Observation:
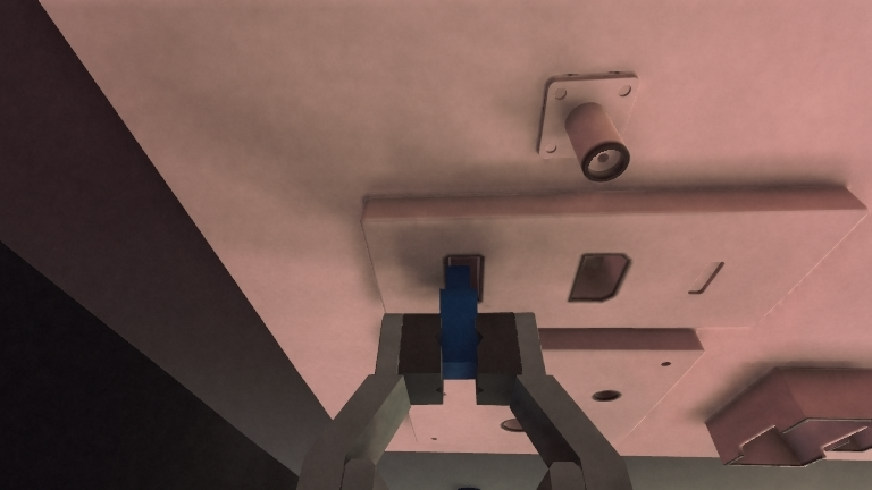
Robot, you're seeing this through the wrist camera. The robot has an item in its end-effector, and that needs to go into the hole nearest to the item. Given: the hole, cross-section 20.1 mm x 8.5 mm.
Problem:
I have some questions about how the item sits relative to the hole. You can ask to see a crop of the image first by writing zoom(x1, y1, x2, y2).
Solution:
zoom(310, 190, 520, 400)
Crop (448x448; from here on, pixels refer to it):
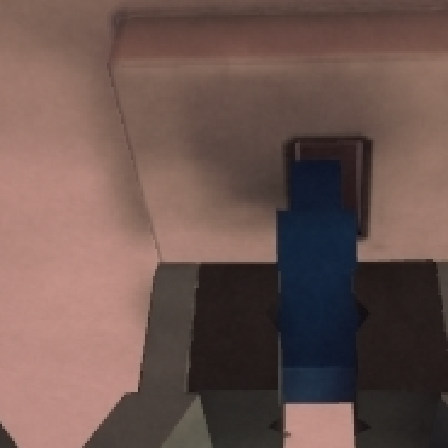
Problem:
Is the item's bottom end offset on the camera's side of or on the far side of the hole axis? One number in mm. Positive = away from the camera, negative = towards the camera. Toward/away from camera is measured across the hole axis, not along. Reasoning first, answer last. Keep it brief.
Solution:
Leading end at (317, 202), hole at (329, 192)
Gap along the axis ≈ 0.2 mm
Pushed straight in, it lands at (317, 200)
Its miss has a component of 8.3 px away from the camera
Scale that way ≈ 4.57 px/mm
Offset = 8.3 / 4.57 = 1.8 mm
=> 1.8
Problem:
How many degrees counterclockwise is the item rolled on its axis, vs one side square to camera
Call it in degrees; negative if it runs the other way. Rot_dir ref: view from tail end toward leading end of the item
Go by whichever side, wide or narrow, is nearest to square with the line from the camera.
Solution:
1
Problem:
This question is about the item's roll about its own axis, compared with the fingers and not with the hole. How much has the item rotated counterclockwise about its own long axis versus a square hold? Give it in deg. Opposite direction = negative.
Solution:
1
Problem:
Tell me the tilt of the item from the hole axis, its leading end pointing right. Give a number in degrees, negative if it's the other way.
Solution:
-1
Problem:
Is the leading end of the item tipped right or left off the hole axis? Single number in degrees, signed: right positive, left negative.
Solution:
-1
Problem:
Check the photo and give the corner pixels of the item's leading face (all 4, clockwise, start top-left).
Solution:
(289, 160), (340, 159), (341, 239), (296, 240)
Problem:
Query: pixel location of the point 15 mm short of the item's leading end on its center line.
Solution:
(319, 301)
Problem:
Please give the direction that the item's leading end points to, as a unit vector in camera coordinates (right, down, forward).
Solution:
[0.02, -0.74, 0.67]
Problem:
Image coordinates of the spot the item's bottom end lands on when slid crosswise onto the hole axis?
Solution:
(329, 193)
